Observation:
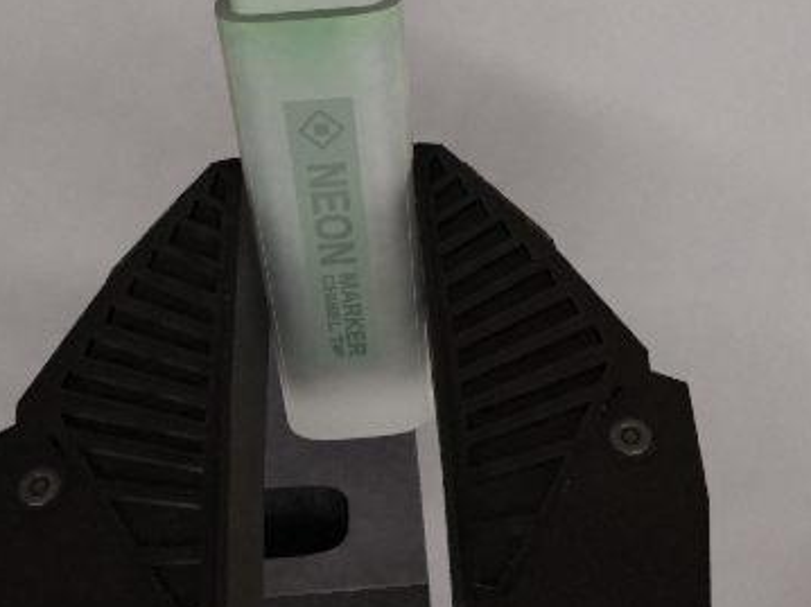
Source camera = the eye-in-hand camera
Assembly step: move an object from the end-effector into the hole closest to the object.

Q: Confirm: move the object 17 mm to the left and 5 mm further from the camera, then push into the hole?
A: Yes. It's already straight, so go ahead.
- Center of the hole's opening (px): [279, 521]
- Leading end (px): [360, 412]
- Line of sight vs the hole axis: 40.5°
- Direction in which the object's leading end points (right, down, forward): [0.06, 0.80, 0.60]

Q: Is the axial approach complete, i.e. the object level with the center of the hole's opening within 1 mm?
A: No
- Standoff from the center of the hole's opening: 29 mm
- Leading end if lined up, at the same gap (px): [258, 407]
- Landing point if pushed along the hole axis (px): [372, 527]
